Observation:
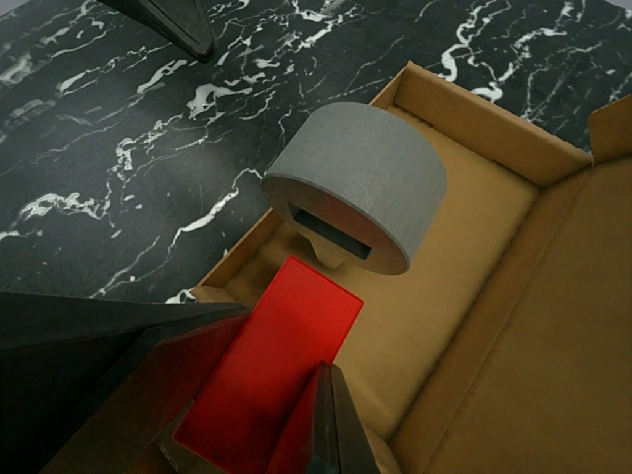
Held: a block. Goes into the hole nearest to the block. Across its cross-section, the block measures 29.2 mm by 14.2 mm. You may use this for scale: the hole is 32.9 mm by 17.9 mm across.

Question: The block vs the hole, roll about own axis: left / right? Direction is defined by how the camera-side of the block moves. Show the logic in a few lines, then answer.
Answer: Across its leading end, its midline runs from (289, 255) to (359, 299)
Matched to the hole, that would run from (290, 256) to (361, 300)
So it's rolled about 11° right
=> Right
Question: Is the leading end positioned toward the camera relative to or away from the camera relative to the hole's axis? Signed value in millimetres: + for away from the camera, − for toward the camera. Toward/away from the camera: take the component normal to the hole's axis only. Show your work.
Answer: Leading end at (324, 277), hole at (328, 232)
Gap along the axis ≈ 14.1 mm
Pushed straight in, it lands at (344, 244)
Its miss has a component of 1.9 px away from the camera
Scale that way ≈ 0.77 px/mm
Offset = 1.9 / 0.77 = 2.5 mm
=> 2.5
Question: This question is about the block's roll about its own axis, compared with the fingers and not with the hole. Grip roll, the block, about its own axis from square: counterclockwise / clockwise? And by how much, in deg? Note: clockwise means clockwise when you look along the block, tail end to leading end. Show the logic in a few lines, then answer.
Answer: Across its leading end, its midline runs from (289, 255) to (359, 299)
Square in the fingers, that would run from (290, 256) to (361, 300)
So it's rolled about 11° clockwise
=> Clockwise, 11°
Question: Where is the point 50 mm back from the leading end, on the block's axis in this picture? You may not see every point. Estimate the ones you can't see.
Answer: (240, 419)
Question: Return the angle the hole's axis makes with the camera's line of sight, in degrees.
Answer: 74°
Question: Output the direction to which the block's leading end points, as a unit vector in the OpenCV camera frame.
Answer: [0.52, -0.82, 0.21]
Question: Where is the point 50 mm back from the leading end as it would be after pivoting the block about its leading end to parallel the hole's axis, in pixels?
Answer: (239, 421)
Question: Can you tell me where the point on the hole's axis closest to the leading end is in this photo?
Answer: (307, 266)
